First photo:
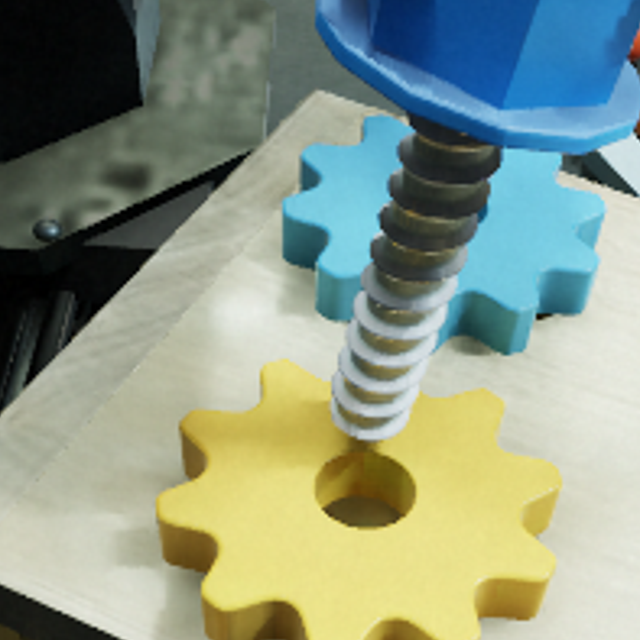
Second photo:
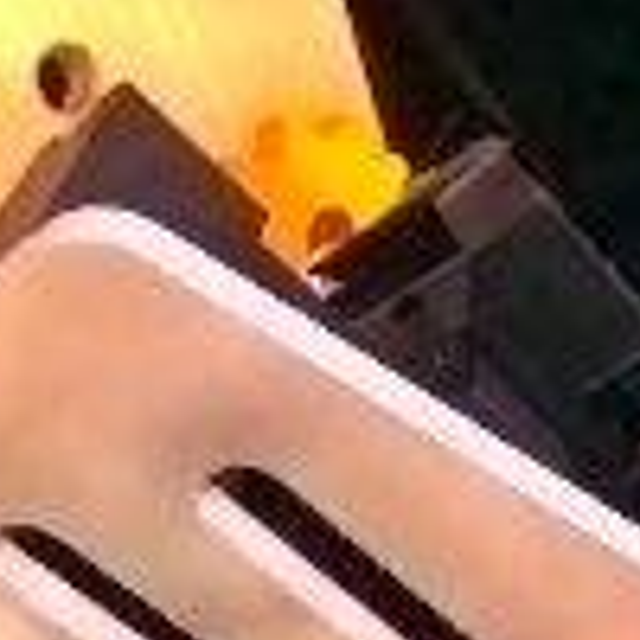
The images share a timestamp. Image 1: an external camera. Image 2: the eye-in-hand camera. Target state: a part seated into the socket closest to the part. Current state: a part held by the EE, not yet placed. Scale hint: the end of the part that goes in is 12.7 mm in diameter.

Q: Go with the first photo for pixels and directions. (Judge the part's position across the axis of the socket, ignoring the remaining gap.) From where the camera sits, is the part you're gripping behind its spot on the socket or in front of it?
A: Behind
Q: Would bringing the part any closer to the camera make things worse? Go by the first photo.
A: No
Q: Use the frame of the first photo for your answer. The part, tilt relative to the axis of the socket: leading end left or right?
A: Left
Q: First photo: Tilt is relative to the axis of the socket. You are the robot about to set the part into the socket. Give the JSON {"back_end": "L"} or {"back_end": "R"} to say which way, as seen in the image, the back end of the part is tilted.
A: {"back_end": "R"}
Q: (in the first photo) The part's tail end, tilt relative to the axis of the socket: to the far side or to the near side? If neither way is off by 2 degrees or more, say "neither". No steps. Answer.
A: Far side
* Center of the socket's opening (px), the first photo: [365, 489]
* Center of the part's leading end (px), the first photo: [365, 417]
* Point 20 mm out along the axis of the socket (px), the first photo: [376, 374]
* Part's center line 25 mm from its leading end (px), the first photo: [418, 253]
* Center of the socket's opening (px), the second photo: [332, 240]
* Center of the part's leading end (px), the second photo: [324, 275]
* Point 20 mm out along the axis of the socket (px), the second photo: [401, 240]
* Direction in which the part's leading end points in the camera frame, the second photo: [-0.62, 0.10, 0.78]
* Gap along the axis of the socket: 4 mm
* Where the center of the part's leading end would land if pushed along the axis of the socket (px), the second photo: [310, 274]
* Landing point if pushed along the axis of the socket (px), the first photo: [363, 439]
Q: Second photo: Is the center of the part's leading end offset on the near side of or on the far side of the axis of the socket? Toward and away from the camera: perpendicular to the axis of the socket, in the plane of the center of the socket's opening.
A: Near side
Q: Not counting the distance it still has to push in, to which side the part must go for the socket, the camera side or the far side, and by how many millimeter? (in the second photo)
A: To the far side, 6 mm.
